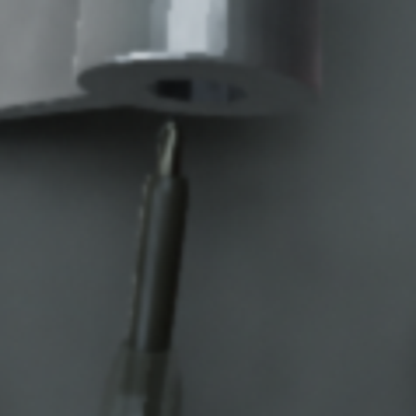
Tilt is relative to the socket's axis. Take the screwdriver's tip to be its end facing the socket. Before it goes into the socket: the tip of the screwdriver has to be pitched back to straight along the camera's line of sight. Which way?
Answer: Away from the lens

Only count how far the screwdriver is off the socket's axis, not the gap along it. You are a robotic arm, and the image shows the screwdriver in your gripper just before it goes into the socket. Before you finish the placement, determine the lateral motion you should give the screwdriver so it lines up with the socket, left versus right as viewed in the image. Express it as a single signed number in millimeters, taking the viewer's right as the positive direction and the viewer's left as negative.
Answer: +2.5 mm

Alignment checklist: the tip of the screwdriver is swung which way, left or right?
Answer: right

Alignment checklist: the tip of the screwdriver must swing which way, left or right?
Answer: left

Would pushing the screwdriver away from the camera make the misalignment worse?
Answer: No

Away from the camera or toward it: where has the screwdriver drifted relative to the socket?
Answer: Toward it
